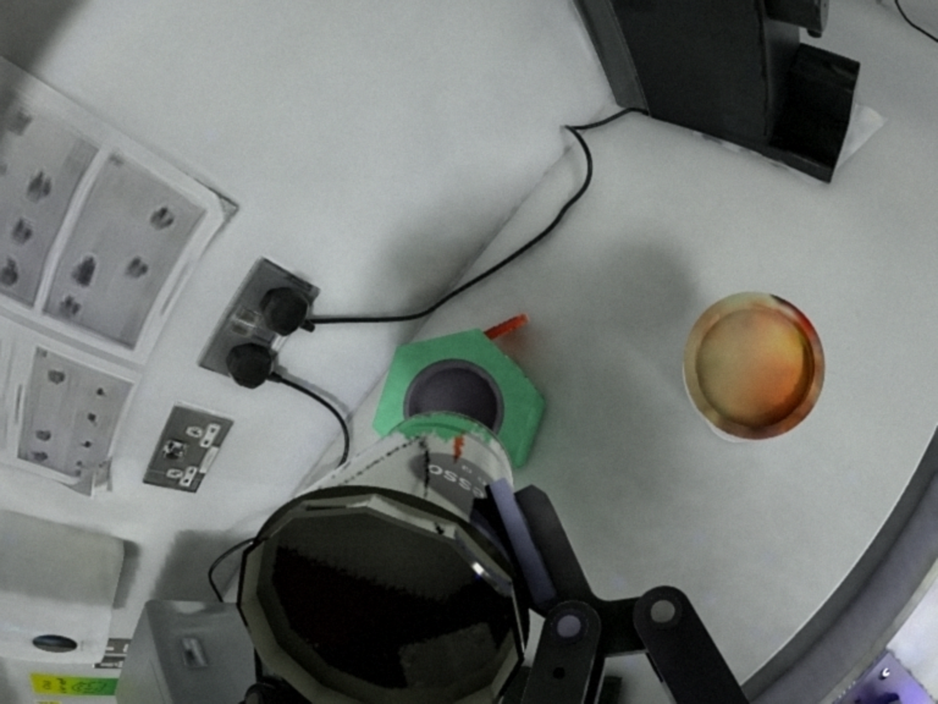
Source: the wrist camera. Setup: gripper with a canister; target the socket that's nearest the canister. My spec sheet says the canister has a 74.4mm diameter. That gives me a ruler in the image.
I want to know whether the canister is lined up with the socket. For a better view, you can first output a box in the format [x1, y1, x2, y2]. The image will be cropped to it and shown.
[130, 224, 610, 704]
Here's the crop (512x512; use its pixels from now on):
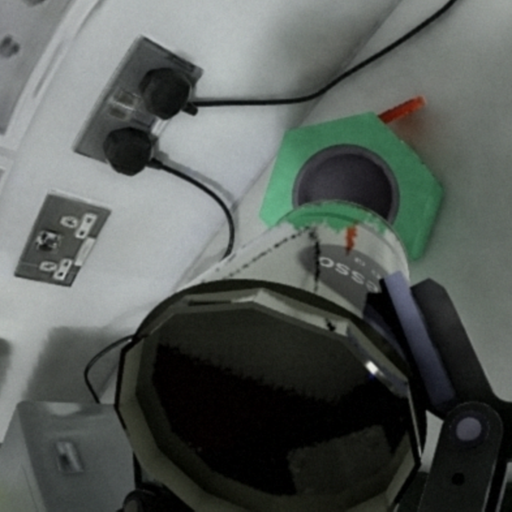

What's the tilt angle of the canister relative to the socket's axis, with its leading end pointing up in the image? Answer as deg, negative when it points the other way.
6

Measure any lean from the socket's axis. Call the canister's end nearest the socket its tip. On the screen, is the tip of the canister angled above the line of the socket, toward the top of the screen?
Yes

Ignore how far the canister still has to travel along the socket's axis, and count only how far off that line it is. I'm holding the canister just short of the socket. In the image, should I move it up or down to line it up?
up

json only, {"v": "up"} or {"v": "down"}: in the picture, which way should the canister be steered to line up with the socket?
{"v": "up"}

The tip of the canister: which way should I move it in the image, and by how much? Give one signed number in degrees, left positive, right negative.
2°

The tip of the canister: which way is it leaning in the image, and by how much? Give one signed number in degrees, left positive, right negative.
-2°
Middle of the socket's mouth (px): (345, 198)
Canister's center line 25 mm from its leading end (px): (325, 291)
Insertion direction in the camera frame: [0.03, 0.11, 0.99]
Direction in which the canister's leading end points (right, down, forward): [0.06, 0.01, 1.00]

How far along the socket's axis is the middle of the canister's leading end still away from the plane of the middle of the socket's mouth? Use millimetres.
Unclear when looking along the axis: probably 137 to 173 mm. A side view would help.
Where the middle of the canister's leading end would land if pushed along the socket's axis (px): (350, 239)
